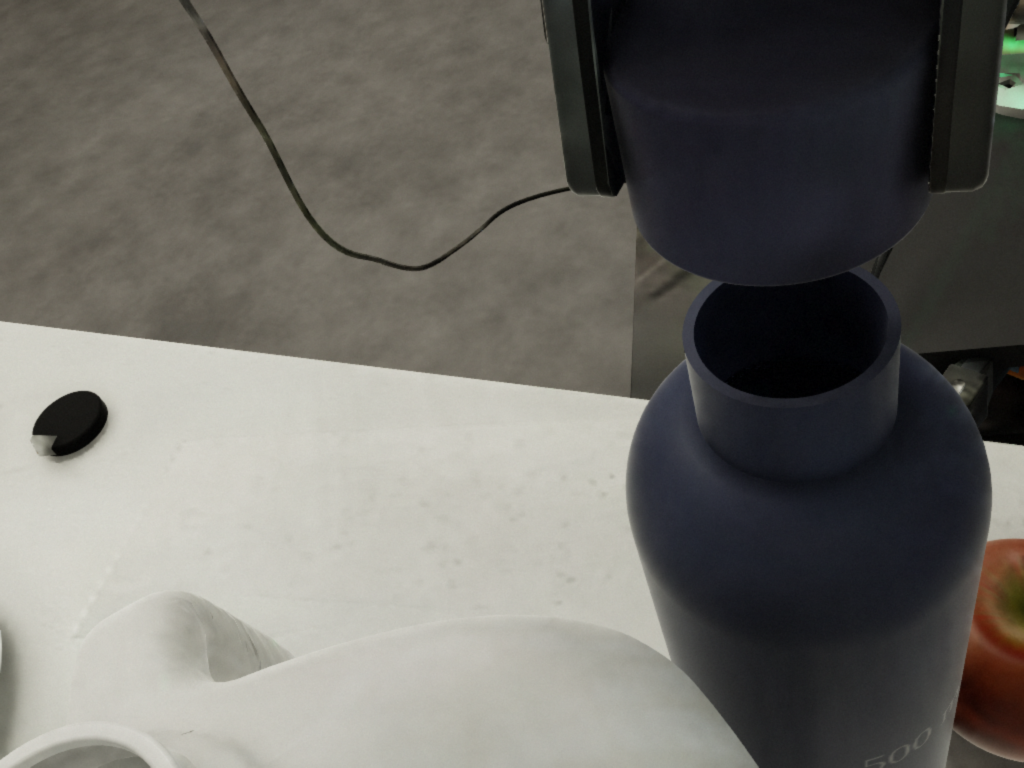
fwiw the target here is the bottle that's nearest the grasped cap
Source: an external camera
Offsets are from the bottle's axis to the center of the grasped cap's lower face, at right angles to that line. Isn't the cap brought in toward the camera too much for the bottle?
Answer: Yes
